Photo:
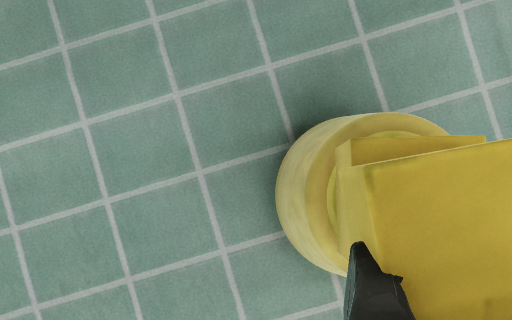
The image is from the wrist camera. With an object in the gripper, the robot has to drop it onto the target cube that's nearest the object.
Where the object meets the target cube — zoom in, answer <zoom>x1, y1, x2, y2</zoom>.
<zoom>212, 20, 512, 320</zoom>
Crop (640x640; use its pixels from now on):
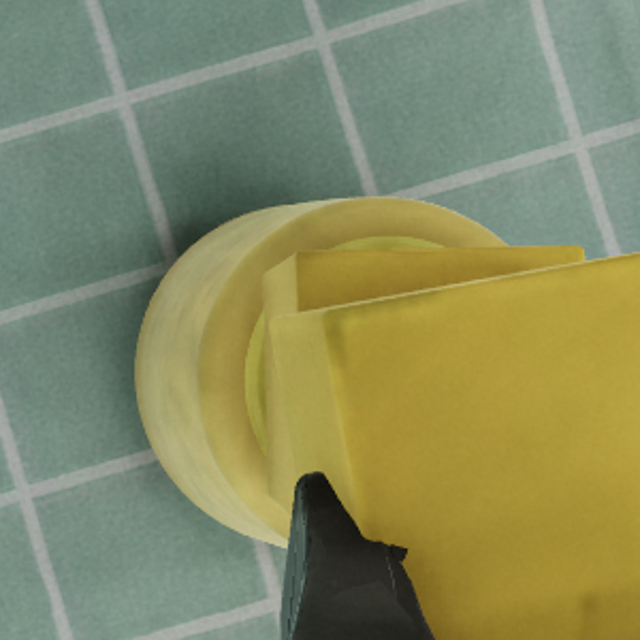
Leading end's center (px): (437, 434)
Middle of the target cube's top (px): (445, 388)
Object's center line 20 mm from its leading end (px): (496, 451)
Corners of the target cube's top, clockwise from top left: (294, 248), (588, 242), (599, 533), (301, 535)
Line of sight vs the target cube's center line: 15°
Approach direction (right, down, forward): [0.03, 0.06, 1.00]
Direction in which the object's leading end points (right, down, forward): [0.01, 0.04, 1.00]
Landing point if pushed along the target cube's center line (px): (434, 433)
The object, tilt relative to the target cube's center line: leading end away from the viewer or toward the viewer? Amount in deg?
1° toward
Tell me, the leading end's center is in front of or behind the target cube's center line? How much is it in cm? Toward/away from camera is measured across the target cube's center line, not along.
0.1 cm in front
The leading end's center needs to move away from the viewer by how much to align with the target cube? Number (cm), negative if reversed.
0.1
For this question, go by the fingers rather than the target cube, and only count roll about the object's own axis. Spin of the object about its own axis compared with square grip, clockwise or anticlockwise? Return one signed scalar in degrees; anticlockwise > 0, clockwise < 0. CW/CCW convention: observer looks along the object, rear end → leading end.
12
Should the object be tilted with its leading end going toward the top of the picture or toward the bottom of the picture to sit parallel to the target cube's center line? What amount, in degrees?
1° down
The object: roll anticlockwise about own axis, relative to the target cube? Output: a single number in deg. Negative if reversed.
9
